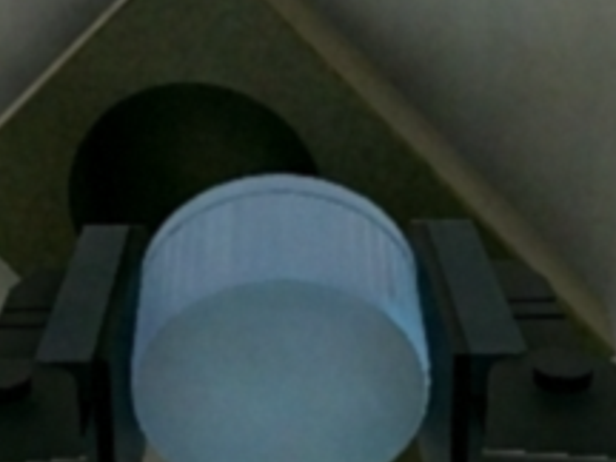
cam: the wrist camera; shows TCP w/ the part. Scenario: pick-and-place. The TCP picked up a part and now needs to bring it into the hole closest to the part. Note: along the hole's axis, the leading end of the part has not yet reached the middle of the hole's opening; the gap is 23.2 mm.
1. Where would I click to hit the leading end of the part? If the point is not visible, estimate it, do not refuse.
(278, 290)

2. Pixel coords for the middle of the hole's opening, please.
(195, 204)

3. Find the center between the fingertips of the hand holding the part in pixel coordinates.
(279, 325)

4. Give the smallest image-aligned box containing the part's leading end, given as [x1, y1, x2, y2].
[139, 173, 416, 396]

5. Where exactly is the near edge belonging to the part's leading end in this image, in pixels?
(317, 177)

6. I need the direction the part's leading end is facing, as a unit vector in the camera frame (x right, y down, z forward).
[-0.02, -0.54, 0.84]

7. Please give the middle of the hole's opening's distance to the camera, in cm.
17.9 cm

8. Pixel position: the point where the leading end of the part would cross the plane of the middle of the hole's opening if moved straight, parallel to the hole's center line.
(296, 205)

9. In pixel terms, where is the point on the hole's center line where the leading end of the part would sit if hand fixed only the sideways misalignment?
(163, 289)

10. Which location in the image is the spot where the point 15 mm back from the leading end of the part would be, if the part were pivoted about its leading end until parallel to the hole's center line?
(264, 359)

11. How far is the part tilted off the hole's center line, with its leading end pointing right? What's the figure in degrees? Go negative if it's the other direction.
-8

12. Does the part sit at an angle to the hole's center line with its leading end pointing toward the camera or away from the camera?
toward

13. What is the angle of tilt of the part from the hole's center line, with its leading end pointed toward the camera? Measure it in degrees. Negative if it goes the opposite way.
7

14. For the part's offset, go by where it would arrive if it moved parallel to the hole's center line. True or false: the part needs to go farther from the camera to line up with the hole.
True

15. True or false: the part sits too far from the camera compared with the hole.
False
